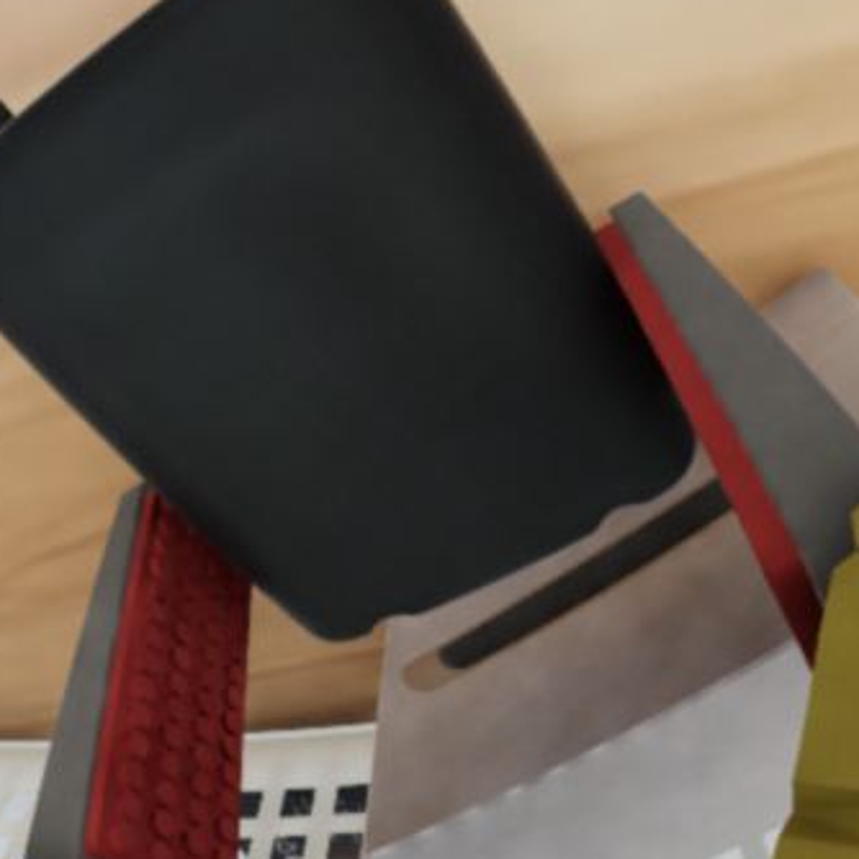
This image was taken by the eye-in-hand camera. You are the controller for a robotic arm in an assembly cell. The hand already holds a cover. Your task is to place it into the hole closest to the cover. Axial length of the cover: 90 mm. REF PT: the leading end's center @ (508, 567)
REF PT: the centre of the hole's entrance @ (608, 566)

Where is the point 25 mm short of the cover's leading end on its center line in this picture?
(414, 453)
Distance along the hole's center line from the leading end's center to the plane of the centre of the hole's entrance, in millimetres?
14.3 mm
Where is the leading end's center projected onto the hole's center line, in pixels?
(554, 507)
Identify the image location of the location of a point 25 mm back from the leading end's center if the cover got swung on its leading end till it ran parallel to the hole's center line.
(392, 450)
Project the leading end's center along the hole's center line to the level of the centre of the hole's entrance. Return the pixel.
(565, 625)
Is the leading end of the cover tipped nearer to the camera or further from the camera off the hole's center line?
Further
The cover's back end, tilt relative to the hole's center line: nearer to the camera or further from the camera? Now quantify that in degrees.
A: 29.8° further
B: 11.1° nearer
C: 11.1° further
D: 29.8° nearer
B
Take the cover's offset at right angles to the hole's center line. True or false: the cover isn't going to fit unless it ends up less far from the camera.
False
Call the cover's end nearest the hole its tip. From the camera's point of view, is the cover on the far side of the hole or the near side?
The near side
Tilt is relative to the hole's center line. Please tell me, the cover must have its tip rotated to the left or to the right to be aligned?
To the right.
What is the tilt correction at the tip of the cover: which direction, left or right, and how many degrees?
Right, 4.4°
